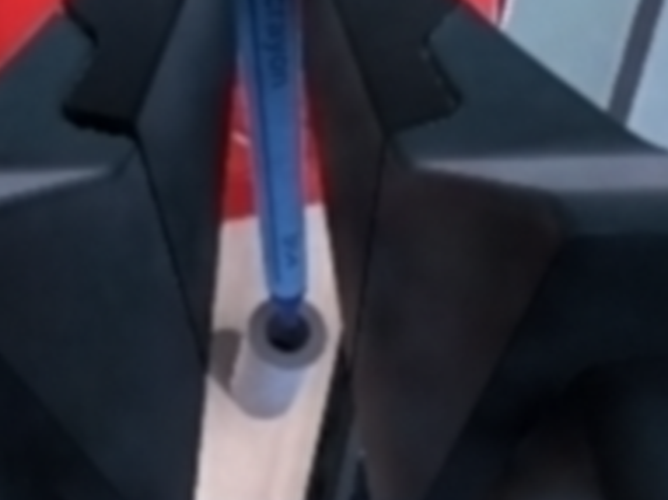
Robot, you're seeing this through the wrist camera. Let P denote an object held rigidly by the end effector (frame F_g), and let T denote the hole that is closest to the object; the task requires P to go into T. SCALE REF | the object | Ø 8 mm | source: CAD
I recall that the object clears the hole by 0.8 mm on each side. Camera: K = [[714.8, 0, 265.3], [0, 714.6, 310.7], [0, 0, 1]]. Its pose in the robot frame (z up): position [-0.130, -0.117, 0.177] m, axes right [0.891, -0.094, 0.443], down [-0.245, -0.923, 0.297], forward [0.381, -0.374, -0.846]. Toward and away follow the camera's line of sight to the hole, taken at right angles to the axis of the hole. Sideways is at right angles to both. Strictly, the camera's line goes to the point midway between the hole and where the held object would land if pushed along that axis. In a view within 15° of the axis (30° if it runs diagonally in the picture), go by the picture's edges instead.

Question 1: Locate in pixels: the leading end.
(290, 324)

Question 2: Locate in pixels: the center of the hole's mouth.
(287, 331)

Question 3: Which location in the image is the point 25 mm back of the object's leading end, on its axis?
(283, 240)

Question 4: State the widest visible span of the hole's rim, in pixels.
47

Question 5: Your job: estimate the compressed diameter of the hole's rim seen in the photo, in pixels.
43

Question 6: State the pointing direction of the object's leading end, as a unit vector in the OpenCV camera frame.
[0.07, 0.59, 0.80]

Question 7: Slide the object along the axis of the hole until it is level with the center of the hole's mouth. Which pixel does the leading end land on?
(288, 329)

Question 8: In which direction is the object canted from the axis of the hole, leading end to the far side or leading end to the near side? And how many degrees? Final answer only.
8° to the near side

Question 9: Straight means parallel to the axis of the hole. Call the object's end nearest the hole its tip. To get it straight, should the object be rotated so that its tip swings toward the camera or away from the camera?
Away from the camera

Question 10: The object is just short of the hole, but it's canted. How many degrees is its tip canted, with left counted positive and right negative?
-15°

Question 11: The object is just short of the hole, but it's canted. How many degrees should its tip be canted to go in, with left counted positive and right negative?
+15°

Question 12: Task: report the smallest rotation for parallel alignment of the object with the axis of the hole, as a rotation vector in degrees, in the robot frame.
[16, 5, -2]

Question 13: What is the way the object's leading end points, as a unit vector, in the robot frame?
[0.22, -0.85, -0.47]
